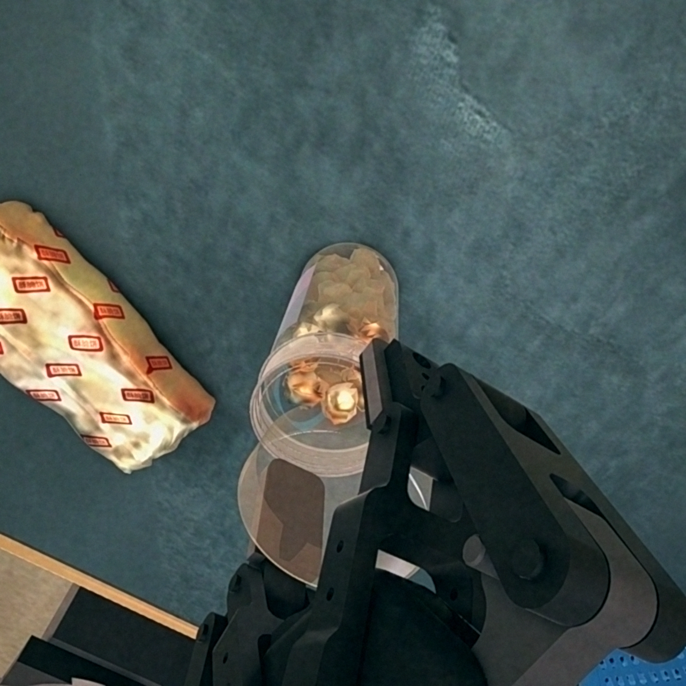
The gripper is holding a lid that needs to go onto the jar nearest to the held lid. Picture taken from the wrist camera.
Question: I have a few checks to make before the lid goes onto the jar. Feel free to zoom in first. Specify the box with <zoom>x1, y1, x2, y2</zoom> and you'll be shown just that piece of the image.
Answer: <zoom>130, 190, 540, 600</zoom>
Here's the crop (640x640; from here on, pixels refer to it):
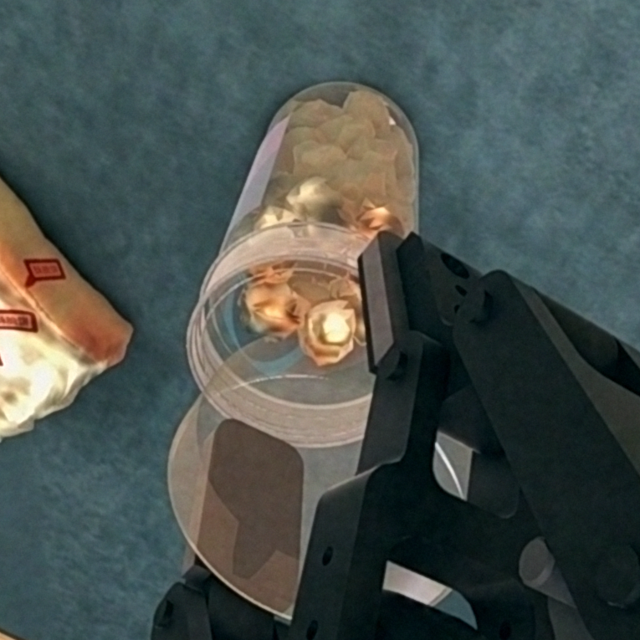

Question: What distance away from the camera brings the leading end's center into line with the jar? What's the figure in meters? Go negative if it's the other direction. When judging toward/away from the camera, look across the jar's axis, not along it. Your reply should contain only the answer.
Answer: +0.0099

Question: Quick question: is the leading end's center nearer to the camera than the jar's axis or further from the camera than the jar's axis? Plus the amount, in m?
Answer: 0.0099 m nearer

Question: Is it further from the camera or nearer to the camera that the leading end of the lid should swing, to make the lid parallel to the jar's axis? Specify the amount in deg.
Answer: 5 deg nearer

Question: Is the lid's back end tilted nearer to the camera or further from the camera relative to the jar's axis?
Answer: nearer

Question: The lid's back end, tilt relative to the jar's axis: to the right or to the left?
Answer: left

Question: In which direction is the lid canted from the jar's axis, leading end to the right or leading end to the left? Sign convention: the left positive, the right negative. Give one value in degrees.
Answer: -9

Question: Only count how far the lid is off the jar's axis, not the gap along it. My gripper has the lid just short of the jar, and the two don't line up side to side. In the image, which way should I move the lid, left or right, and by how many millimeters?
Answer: Left, 9.5 mm

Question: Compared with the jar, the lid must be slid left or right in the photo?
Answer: Left

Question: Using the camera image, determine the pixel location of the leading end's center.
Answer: (335, 457)

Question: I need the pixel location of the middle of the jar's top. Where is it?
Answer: (303, 358)

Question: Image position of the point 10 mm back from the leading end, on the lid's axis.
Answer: (321, 492)

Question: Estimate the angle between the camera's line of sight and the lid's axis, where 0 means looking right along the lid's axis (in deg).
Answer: 39

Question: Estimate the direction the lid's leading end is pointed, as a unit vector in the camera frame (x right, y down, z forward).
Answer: [0.23, -0.39, 0.89]

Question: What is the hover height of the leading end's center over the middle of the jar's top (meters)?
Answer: 0.0407

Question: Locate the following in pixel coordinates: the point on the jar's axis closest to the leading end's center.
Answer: (279, 488)

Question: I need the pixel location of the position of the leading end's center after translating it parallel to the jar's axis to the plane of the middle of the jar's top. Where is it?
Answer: (349, 330)
